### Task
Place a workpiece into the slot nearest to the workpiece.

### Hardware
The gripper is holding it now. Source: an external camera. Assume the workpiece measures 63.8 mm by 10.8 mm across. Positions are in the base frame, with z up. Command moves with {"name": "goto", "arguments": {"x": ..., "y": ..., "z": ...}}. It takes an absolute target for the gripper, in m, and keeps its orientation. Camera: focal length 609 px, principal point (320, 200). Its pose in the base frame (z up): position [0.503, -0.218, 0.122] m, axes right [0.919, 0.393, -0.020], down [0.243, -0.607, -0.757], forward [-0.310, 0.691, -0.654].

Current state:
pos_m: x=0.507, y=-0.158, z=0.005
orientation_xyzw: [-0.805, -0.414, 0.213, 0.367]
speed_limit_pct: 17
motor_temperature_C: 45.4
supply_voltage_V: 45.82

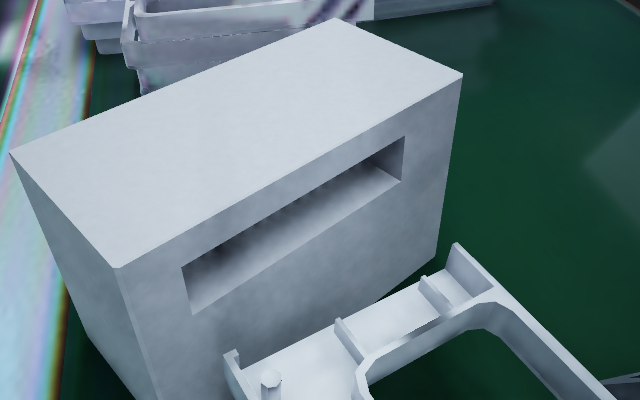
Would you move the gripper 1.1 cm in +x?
{"name": "goto", "arguments": {"x": 0.518, "y": -0.158, "z": 0.005}}
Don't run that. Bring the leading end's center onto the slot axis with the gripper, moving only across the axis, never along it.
{"name": "goto", "arguments": {"x": 0.509, "y": -0.154, "z": 0.017}}
